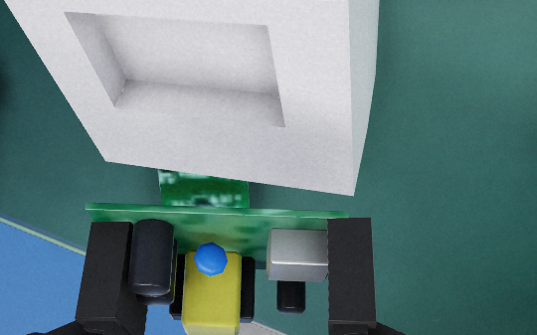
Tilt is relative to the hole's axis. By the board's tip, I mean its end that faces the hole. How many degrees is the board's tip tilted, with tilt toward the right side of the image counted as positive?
-13.4°
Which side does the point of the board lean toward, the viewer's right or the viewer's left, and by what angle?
The viewer's left, 13.4°
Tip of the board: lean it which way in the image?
Right
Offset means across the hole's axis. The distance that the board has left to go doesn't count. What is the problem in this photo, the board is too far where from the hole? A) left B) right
B
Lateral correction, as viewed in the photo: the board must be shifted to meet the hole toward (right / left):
Left
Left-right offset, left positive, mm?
-20.0 mm
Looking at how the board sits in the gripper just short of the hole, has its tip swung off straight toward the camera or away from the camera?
Its tip has swung 2.4° toward the camera.
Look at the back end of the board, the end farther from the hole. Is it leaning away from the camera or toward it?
Away
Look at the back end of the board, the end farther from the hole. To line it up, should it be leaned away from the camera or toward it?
Toward it
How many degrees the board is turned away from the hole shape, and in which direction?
11.1° clockwise
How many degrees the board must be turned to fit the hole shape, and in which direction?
11.1° counterclockwise
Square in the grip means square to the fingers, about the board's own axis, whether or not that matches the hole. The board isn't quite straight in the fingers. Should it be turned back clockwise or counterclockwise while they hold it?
It should be turned back counterclockwise, 8.7 degrees.
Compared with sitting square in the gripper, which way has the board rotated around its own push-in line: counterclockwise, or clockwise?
It has rotated clockwise, by 8.7 degrees.
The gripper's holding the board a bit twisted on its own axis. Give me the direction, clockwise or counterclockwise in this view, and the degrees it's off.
Clockwise, 8.7°
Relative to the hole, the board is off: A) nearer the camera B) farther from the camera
A
